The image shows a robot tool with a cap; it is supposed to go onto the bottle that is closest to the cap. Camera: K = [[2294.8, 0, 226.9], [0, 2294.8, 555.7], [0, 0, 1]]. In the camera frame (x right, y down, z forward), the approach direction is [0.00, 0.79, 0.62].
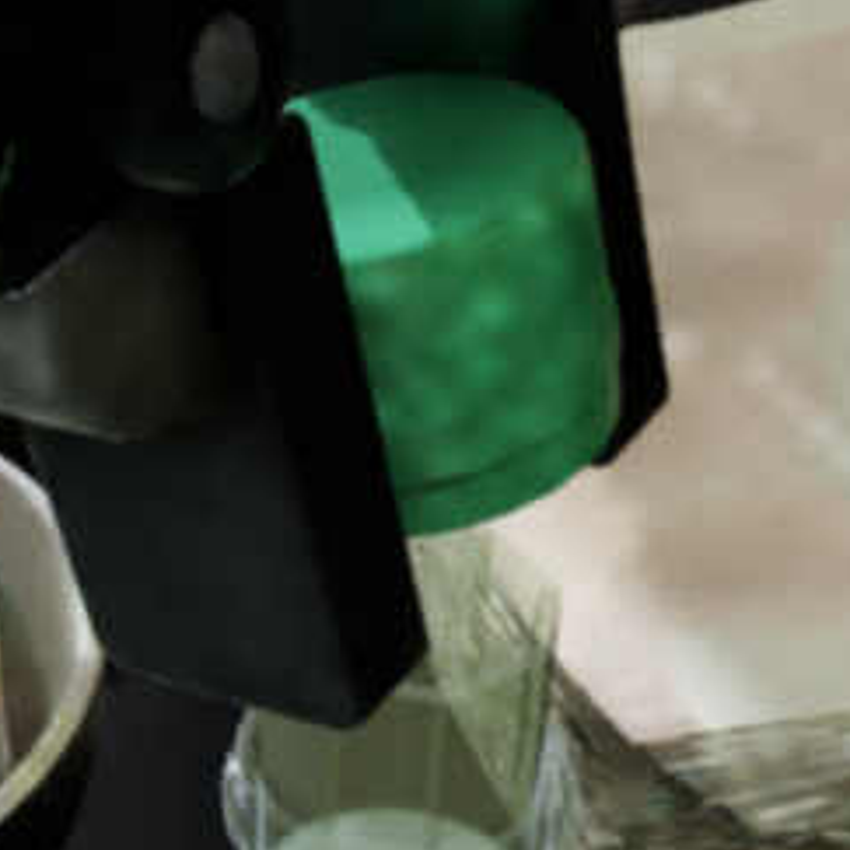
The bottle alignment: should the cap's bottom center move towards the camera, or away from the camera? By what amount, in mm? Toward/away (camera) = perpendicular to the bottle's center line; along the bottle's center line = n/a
away, 2 mm
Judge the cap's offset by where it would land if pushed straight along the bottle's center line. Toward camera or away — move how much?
2 mm away from the camera.
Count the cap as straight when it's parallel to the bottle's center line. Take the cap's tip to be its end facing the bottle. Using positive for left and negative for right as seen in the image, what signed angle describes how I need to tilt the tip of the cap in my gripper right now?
12°
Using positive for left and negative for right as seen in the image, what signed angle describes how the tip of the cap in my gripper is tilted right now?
-12°
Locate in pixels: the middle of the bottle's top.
(412, 602)
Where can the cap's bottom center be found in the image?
(421, 423)
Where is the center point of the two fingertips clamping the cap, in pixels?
(397, 536)
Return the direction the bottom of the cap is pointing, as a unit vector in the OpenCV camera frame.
[0.21, 0.80, 0.57]
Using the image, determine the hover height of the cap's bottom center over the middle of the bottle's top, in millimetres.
16 mm
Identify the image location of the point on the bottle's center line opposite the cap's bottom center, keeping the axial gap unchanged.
(424, 404)
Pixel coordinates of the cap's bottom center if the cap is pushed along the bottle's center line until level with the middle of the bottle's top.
(409, 622)
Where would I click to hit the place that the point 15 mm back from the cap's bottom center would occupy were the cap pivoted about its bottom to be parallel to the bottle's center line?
(434, 213)
